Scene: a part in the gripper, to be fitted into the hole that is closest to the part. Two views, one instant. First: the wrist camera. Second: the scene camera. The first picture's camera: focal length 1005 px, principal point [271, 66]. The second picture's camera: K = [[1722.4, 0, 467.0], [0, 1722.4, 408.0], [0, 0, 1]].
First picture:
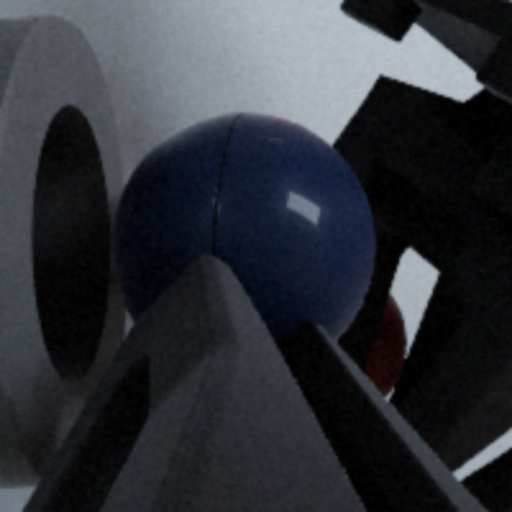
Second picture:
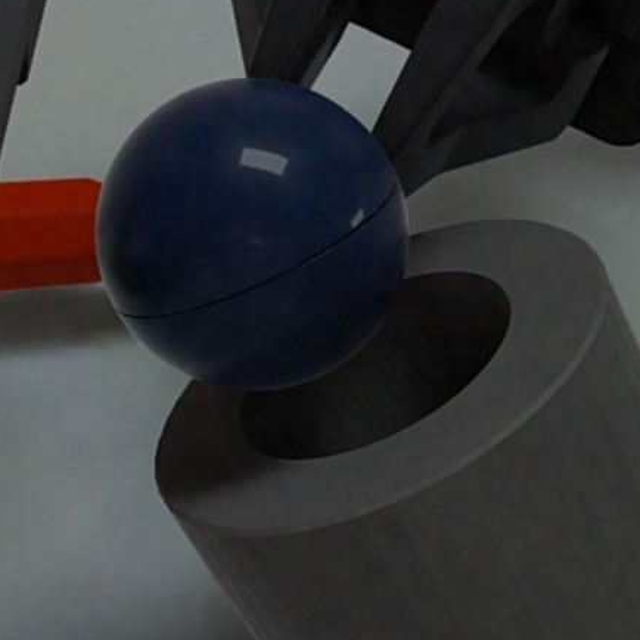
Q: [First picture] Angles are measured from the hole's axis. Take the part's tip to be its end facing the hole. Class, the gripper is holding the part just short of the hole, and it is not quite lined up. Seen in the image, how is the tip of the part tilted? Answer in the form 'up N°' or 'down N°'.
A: up 5°
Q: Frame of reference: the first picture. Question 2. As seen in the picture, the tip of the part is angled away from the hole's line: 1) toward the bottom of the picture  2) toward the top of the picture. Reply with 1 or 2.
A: 2
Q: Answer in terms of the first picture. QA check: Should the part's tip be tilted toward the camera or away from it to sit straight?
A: The tip should be tilted 5° toward the camera.
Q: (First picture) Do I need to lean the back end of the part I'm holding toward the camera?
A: No.
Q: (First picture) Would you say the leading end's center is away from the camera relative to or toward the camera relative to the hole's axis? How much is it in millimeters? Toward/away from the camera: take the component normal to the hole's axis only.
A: Away, 6.3 mm
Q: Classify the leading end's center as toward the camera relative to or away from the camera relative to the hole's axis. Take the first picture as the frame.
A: Away
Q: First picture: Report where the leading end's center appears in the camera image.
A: [118, 238]
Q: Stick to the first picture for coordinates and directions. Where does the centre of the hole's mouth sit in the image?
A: [76, 240]
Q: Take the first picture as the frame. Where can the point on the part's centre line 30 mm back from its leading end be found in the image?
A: [338, 246]
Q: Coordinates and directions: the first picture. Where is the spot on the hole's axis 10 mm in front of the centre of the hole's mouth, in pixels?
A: [152, 237]
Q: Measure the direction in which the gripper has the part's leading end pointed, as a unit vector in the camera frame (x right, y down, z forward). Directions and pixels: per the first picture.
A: [-0.98, 0.00, 0.18]
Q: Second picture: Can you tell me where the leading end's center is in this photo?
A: [317, 365]
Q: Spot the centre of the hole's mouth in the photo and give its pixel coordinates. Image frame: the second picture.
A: [373, 360]
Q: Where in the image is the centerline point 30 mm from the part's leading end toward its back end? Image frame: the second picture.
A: [204, 134]
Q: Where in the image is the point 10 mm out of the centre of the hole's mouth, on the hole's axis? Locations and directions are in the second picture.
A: [336, 293]
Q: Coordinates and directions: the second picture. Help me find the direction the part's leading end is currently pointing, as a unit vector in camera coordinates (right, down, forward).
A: [0.37, 0.83, 0.41]
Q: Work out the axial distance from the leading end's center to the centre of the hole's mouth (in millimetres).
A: 4.0 mm
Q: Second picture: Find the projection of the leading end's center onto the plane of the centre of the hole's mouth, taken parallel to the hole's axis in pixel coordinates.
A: [332, 392]
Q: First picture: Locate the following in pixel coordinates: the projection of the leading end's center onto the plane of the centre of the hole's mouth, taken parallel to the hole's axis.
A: [89, 239]
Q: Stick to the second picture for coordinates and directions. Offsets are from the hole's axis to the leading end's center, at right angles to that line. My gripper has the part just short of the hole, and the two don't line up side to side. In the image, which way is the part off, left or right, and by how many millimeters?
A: Left, 6.0 mm
